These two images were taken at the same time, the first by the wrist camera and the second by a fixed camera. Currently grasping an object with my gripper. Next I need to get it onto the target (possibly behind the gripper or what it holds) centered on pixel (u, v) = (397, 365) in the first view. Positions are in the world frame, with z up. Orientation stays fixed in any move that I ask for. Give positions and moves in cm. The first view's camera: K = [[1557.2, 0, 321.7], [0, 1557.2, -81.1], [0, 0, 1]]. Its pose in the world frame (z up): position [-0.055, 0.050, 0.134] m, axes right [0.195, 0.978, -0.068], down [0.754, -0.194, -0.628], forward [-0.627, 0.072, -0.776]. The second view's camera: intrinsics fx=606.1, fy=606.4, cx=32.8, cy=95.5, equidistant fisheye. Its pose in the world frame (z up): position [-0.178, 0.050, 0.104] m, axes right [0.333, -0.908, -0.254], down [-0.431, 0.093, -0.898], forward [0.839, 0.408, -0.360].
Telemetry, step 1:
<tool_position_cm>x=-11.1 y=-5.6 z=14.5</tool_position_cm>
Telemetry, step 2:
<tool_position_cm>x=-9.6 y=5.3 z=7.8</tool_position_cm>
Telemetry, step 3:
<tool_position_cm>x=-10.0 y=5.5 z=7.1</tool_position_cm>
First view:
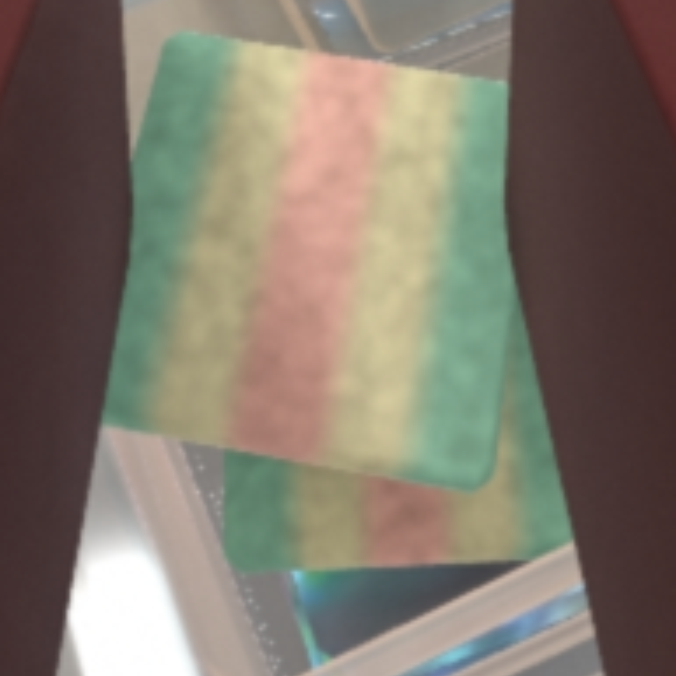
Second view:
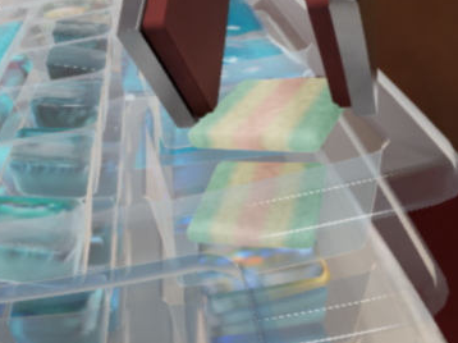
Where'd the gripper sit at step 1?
x=-11.1 y=-5.6 z=14.5
